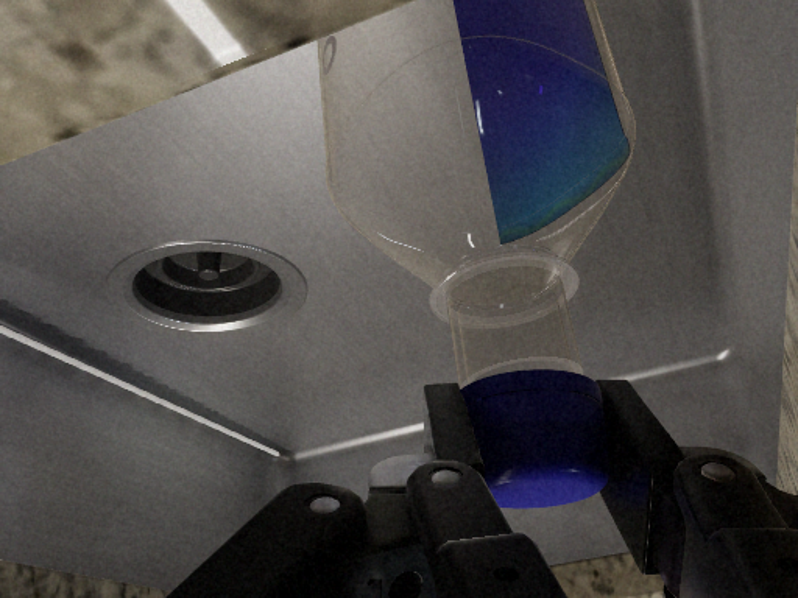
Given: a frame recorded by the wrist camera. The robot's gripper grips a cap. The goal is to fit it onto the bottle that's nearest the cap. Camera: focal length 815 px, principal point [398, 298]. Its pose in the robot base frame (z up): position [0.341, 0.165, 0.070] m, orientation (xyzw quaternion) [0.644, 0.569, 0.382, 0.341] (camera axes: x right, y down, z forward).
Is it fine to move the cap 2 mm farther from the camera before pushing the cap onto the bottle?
No. That move goes the wrong way. Tilt the cap's back end 4° right, pivoting on its leading end. Move the cap 2 mm closer to the camera. Then slide it straight on.

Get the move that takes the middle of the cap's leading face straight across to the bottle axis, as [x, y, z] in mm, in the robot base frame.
[-1.7, -0.5, 0.0]

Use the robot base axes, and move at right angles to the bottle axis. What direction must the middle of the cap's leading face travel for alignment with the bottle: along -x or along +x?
-x

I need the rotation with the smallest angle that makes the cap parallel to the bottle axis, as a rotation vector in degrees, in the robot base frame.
[-4, -1, 0]
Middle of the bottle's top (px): [521, 383]
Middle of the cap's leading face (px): [525, 397]
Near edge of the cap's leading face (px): [520, 369]
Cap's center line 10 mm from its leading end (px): [530, 444]
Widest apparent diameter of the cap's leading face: 149 px
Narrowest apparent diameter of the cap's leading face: 51 px
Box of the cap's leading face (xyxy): [451, 368, 599, 421]
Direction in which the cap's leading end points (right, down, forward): [-0.03, -0.89, 0.46]
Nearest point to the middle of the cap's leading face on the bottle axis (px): [523, 394]
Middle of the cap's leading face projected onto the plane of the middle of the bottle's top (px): [523, 385]
